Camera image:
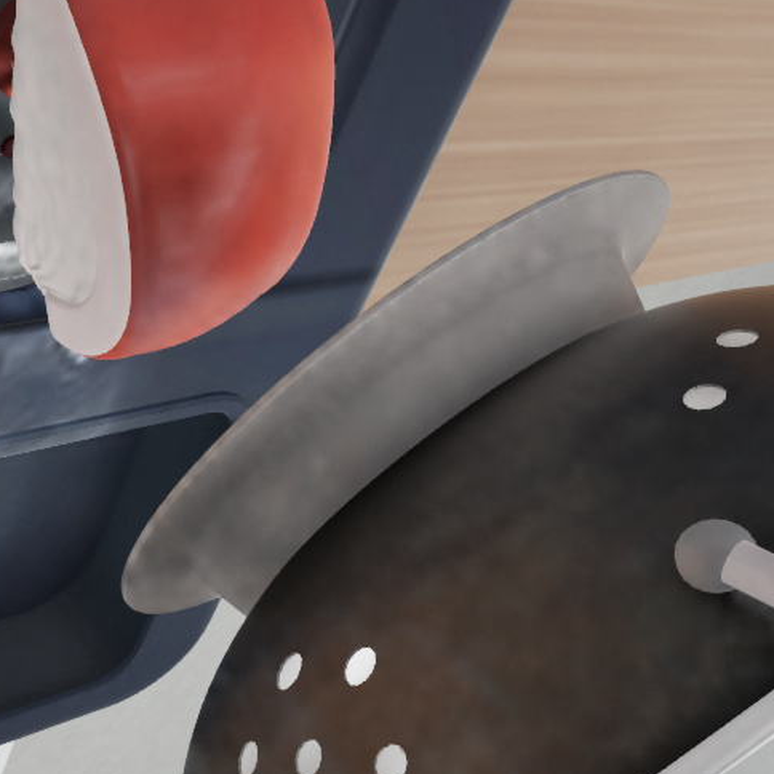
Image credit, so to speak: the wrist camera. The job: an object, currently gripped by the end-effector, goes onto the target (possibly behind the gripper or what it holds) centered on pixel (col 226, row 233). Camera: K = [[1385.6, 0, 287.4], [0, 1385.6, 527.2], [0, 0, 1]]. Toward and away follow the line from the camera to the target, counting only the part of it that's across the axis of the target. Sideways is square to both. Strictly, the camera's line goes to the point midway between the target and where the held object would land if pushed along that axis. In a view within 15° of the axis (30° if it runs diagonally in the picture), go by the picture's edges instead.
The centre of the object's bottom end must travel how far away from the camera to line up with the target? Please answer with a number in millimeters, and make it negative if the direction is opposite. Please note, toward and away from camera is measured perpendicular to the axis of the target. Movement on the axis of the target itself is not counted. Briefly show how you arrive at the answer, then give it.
Leading end at (394,405), target at (226,233)
Gap along the axis ≈ 33.7 mm
Pushed straight on, it lands at (190,193)
Its miss has a component of 53.7 px nearer to the camera
Scale that way ≈ 5.91 px/mm
Offset = 53.7 / 5.91 = 9.1 mm
Final answer: 9.1

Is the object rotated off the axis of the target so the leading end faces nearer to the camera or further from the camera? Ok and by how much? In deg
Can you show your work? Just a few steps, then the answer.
If it were straight, the object would be seen about 63° from end-on
It's seen about 76° from end-on
Its rear end leans 76 - 63 = 13° further from the camera, so its leading end points nearer to the camera
Final answer: 13° nearer
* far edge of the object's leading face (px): (443,449)
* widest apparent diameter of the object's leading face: 679 px
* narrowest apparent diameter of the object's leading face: 167 px
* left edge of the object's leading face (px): (141,604)
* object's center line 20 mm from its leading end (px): (528,579)
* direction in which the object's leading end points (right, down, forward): [-0.58, -0.79, 0.22]
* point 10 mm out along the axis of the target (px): (279,290)
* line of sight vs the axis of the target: 54°
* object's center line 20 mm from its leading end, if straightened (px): (539,557)
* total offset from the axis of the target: 9.1 mm
